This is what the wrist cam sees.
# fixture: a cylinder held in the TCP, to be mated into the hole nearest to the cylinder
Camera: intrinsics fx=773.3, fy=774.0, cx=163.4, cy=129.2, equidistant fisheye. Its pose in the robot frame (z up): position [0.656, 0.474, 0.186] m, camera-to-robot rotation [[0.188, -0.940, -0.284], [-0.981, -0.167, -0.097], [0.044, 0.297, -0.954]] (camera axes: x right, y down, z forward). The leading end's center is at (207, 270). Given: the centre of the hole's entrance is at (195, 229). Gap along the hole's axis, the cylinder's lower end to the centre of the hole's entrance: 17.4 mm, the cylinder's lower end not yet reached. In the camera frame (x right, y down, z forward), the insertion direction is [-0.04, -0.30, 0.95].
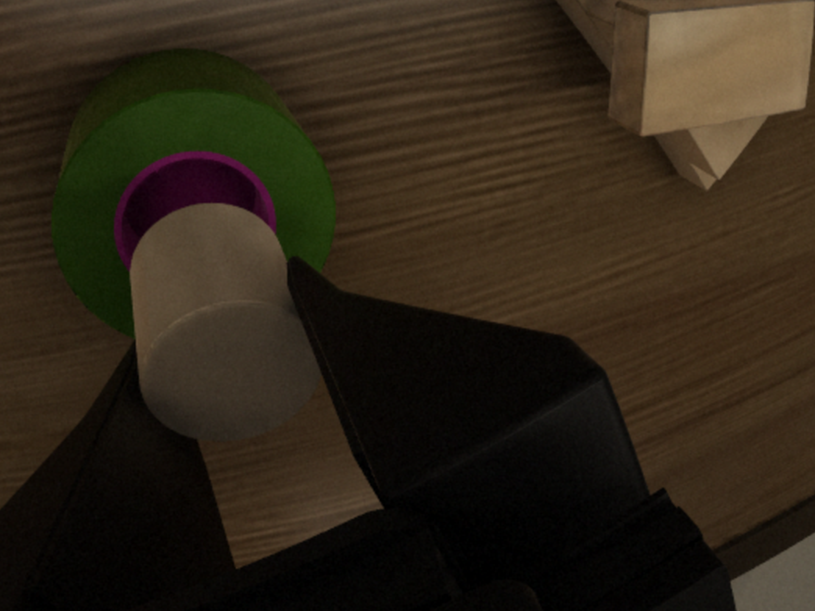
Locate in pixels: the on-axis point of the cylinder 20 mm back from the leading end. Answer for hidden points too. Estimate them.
(222, 337)
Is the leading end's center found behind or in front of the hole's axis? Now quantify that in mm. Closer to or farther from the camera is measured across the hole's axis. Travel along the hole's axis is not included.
1 mm behind
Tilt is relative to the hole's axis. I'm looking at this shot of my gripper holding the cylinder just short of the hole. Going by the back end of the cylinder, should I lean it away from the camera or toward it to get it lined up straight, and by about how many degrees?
Toward the camera, 7°
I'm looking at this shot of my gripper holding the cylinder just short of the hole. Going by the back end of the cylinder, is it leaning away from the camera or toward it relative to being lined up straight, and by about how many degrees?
Away from the camera, 7°
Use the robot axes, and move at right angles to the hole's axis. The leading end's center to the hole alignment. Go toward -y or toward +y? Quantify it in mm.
1 mm +y
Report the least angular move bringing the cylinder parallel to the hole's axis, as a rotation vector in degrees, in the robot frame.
[-3, 6, 0]
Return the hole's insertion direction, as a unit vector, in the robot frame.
[0.00, 0.00, -1.00]
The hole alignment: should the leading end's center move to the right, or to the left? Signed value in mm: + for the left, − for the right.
+1
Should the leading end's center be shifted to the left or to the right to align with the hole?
Left
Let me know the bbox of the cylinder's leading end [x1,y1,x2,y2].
[130, 201, 282, 331]
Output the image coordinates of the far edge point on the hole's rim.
(208, 294)
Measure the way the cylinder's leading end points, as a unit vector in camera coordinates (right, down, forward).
[-0.08, -0.40, 0.91]
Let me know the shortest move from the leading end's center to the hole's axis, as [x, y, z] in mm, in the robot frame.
[0.3, 0.8, 0.0]
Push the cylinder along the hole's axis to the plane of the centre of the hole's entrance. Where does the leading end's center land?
(199, 231)
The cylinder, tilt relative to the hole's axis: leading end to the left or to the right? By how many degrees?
1° left
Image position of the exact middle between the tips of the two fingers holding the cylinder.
(236, 324)
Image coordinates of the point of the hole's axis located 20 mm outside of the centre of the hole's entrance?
(204, 275)
